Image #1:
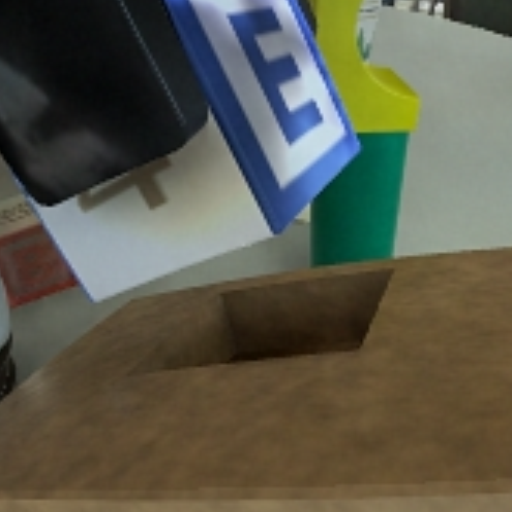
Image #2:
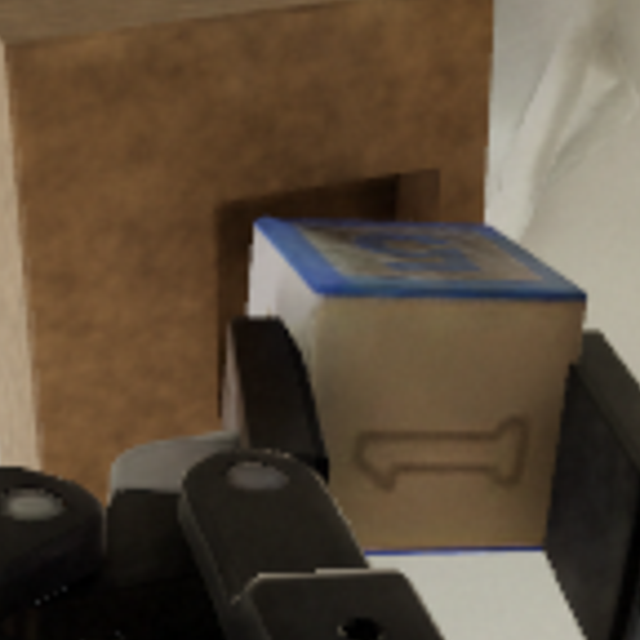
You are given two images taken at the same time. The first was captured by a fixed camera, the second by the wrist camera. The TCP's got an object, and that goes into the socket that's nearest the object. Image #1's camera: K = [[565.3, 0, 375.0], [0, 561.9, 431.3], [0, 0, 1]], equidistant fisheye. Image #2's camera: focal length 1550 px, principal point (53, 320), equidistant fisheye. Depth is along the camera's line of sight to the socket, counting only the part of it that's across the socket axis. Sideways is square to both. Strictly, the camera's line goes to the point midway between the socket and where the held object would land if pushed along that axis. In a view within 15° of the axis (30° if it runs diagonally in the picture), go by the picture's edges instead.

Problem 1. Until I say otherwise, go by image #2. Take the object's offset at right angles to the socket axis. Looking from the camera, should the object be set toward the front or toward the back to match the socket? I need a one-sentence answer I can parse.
It should be set toward the back.
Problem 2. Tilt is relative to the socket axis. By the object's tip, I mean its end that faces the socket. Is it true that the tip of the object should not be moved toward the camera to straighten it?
No
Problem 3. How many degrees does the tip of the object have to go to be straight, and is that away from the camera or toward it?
14°, toward the camera
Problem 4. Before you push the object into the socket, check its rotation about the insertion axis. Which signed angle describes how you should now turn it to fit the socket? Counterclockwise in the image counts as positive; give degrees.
+8°
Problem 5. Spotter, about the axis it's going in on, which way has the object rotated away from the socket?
Clockwise
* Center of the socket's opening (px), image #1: (271, 314)
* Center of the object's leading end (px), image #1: (230, 218)
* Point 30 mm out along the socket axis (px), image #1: (221, 104)
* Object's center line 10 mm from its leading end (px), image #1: (196, 153)
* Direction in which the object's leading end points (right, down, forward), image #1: [0.36, 0.72, 0.60]
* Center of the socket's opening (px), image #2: (329, 295)
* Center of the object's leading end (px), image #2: (363, 338)
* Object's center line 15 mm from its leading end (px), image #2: (399, 379)
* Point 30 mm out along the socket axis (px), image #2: (434, 406)
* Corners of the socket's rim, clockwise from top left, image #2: (214, 203), (440, 166), (429, 376), (218, 420)
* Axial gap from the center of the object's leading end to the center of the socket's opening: 14.8 mm
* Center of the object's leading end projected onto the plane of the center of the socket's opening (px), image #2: (315, 287)
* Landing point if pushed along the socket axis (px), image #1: (256, 320)
